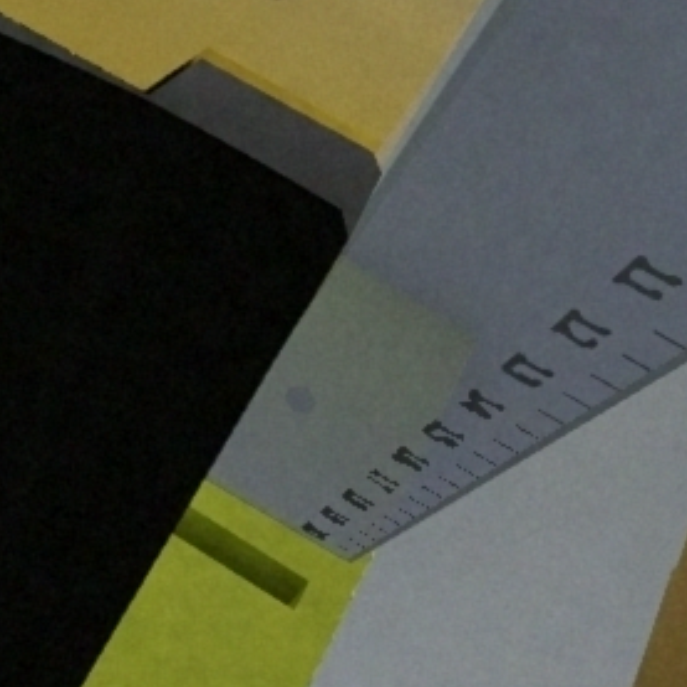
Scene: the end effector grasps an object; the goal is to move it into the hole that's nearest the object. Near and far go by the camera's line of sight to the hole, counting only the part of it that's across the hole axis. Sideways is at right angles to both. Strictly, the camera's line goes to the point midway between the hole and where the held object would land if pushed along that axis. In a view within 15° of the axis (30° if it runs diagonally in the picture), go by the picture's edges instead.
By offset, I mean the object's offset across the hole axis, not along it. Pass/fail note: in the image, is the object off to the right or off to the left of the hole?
Off to the right
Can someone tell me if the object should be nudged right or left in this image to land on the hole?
It should be nudged left.
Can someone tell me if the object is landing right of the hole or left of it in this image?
It's landing right of it.
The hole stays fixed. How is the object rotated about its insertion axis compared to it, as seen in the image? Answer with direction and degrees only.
counterclockwise 3 degrees
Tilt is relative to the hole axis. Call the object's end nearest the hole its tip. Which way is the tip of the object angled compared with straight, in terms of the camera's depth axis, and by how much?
Away from the camera, 17°
